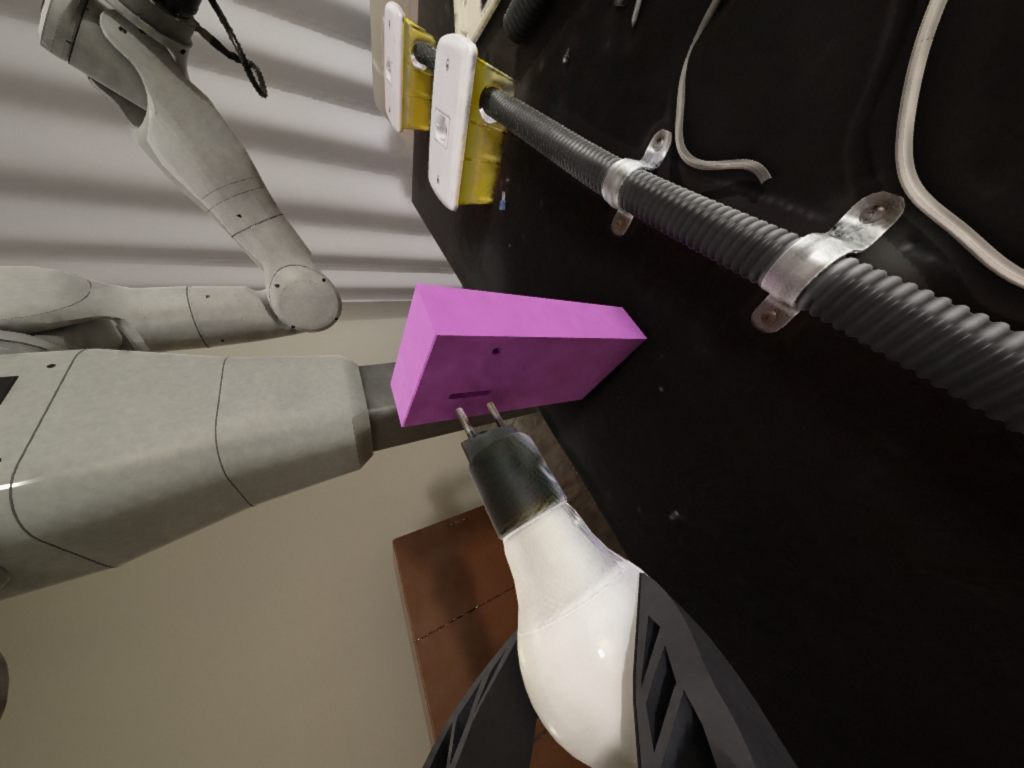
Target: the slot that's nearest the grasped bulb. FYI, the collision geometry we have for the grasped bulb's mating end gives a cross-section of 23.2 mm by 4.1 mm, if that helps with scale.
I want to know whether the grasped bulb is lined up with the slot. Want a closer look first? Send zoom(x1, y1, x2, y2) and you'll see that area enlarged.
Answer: zoom(360, 350, 580, 570)
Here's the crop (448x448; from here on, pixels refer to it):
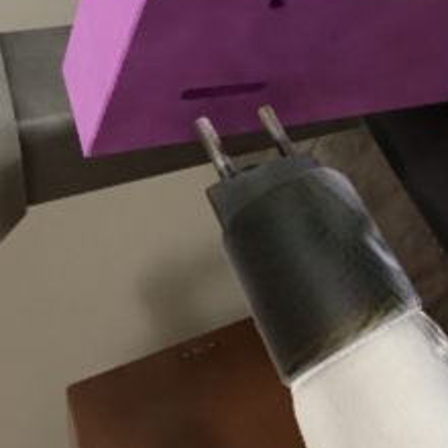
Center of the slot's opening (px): [225, 90]
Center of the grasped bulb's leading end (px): [233, 114]
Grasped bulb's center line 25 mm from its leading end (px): [275, 197]
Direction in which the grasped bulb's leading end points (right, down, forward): [-0.47, -0.76, 0.45]
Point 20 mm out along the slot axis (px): [253, 160]
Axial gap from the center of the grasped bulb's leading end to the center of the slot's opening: 3.5 mm
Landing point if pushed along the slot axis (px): [228, 103]
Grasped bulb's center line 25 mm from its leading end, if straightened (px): [267, 202]

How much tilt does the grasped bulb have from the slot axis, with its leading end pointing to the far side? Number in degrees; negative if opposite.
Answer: 1

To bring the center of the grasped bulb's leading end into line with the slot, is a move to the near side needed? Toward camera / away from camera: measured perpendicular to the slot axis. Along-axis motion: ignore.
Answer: Yes

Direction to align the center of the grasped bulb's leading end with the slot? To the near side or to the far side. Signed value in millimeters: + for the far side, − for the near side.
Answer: -7.2

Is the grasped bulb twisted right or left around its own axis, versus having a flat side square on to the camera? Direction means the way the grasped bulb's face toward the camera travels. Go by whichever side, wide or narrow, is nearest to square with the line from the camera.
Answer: Right
